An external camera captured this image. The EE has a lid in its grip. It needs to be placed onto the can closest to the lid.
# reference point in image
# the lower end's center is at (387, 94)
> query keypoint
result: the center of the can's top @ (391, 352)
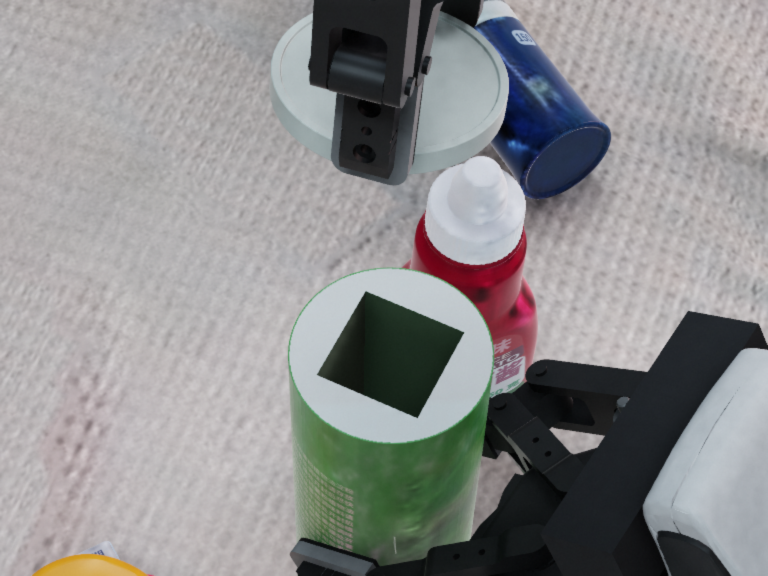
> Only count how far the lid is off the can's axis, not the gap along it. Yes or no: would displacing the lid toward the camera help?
Yes
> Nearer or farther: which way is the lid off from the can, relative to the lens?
Farther
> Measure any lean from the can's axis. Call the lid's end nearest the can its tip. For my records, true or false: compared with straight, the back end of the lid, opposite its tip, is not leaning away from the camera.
False
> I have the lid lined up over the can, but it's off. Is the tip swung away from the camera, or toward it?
Toward the camera.
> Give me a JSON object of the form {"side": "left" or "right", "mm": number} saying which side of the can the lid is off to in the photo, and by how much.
{"side": "left", "mm": 5.3}
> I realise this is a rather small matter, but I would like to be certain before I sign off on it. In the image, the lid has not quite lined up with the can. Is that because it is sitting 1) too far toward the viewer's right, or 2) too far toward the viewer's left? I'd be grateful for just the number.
2
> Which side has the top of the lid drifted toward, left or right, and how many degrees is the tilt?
Right, 3°
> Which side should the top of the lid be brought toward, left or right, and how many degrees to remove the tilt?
Left, 3°
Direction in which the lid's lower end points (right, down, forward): [-0.09, 0.70, 0.71]
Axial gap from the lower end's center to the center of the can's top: 91.7 mm
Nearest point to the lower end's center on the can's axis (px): (401, 182)
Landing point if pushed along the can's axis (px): (379, 270)
